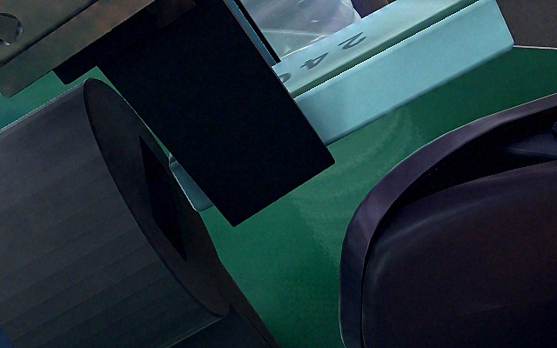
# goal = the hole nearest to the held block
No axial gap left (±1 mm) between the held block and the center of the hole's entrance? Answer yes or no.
No
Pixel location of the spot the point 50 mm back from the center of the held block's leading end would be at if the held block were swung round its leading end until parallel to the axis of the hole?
[344, 72]
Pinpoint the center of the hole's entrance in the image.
[161, 195]
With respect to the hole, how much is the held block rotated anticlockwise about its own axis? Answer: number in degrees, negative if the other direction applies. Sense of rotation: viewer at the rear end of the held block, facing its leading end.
-16
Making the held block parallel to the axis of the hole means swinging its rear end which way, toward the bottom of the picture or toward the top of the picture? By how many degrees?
Up, 2 deg
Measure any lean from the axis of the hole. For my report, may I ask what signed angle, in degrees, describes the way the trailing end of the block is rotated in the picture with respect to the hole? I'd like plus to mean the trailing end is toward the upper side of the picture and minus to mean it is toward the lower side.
-2°
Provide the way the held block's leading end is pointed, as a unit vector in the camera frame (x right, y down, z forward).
[-0.88, 0.46, 0.07]
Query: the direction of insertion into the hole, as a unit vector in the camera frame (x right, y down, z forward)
[-0.87, 0.49, 0.10]
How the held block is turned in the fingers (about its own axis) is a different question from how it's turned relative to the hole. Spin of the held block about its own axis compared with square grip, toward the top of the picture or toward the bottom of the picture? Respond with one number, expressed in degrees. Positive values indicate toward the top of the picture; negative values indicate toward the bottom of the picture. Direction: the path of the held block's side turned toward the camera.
15
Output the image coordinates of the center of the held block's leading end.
[181, 165]
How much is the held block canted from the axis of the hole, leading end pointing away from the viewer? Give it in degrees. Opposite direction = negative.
-2
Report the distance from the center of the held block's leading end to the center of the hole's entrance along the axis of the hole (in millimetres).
7.8 mm
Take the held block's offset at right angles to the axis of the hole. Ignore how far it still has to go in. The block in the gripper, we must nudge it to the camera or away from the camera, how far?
To the camera, 4.6 mm.
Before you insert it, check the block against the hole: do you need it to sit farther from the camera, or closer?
Closer
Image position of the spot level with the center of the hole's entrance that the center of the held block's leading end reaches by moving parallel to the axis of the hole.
[156, 179]
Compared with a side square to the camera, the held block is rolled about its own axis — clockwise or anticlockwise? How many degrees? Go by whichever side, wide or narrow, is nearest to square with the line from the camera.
Anticlockwise, 15 deg
